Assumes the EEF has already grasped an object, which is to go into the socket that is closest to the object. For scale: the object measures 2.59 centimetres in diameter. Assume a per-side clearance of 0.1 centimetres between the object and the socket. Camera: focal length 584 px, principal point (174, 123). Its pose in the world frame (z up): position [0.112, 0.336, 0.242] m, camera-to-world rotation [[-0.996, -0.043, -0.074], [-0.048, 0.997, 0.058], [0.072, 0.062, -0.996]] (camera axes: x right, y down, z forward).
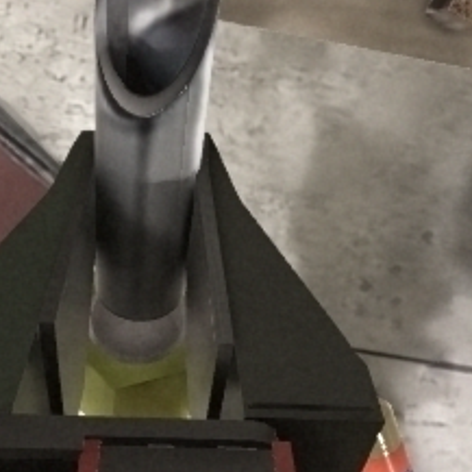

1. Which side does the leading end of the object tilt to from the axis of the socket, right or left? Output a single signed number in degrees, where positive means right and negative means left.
0.6
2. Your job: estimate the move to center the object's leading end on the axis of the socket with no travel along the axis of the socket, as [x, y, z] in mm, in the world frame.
[0.2, -0.1, -0.1]
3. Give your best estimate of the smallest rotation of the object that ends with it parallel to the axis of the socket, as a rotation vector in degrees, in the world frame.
[-4, 0, 0]
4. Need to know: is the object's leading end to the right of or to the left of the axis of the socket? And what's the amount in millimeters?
Right, 0.2 mm
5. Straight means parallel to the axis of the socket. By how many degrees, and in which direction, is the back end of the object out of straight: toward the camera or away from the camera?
4.1°, away from the camera
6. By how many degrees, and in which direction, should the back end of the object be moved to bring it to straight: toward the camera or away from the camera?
4.1°, toward the camera
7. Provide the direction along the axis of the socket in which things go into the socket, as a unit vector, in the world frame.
[0.00, 0.83, -0.56]
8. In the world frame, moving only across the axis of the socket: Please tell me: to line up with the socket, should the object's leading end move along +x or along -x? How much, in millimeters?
+x, 0.2 mm
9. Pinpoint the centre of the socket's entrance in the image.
(137, 316)
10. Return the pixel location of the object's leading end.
(140, 284)
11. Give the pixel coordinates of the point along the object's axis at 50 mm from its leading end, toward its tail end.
(148, 143)
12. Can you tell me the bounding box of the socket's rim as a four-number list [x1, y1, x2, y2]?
[91, 279, 182, 359]
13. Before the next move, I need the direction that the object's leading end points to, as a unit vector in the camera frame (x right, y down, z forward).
[-0.07, 0.83, 0.55]
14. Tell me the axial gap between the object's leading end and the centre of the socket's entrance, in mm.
16.0 mm
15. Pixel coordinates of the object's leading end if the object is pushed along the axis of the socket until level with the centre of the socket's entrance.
(138, 317)
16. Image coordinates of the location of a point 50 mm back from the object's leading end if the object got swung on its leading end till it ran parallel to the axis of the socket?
(150, 153)
